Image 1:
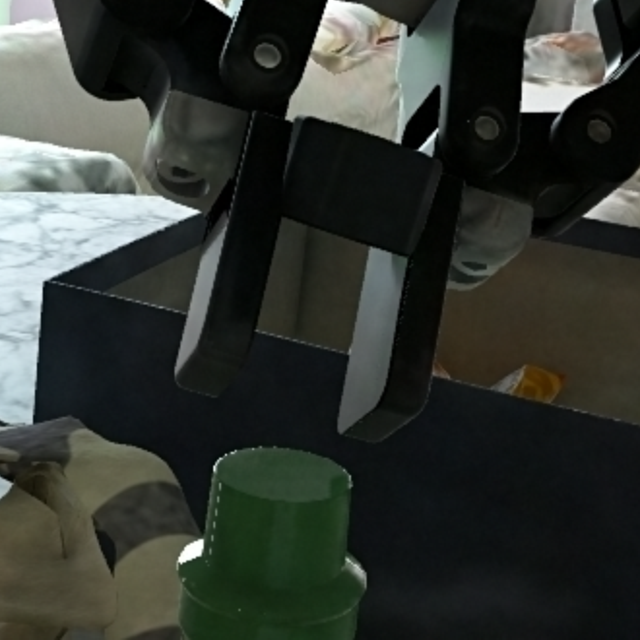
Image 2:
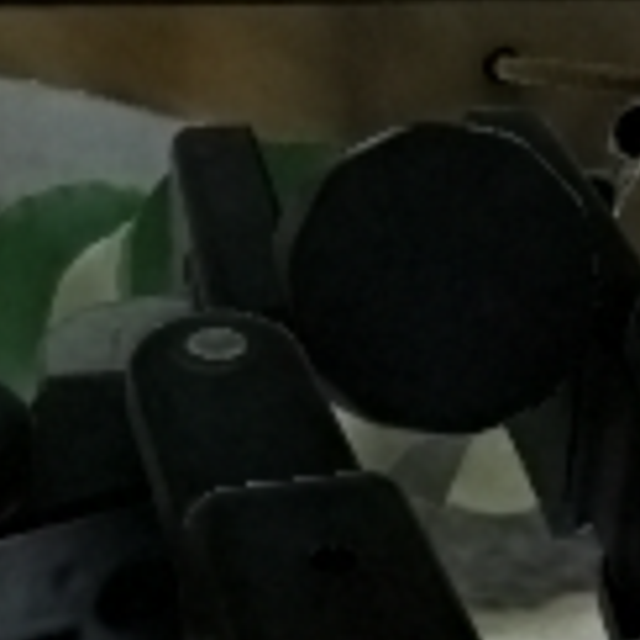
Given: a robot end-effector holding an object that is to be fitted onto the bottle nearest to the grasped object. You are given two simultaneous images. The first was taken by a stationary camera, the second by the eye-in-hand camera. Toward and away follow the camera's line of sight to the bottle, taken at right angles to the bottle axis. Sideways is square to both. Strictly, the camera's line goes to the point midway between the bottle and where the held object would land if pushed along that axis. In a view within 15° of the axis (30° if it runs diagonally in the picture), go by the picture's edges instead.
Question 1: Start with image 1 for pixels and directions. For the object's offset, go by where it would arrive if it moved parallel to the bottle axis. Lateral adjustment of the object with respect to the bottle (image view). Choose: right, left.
Left

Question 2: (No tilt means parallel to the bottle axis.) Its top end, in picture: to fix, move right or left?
left

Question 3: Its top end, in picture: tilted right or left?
right

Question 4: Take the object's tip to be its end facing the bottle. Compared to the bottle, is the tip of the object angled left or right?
Left.

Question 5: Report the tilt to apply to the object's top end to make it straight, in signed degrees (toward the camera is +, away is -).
+12.4°

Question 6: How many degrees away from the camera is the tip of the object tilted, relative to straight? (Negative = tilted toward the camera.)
-12.4°

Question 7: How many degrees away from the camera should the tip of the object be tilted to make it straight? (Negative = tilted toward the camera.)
12.4°

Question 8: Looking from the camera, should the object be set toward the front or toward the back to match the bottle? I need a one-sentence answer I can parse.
It should be set toward the front.

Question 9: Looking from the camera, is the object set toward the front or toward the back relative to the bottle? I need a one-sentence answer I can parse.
It is set toward the back.
